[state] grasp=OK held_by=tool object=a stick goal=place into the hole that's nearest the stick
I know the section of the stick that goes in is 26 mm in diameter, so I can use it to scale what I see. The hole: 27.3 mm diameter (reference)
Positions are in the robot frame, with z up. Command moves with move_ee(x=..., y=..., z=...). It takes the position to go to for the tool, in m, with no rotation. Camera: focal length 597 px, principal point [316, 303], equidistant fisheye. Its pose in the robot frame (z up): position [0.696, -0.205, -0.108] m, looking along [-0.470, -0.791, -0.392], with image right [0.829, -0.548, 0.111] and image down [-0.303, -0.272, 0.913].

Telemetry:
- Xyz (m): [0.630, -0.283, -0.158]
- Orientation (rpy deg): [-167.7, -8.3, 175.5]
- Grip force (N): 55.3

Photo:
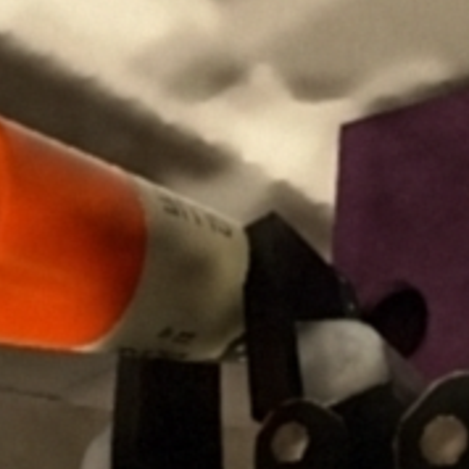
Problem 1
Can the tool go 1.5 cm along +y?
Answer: move_ee(x=0.630, y=-0.268, z=-0.158)

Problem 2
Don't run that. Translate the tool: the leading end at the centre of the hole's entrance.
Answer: move_ee(x=0.633, y=-0.319, z=-0.165)

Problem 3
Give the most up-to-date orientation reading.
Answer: [-167.7, -8.3, 175.5]
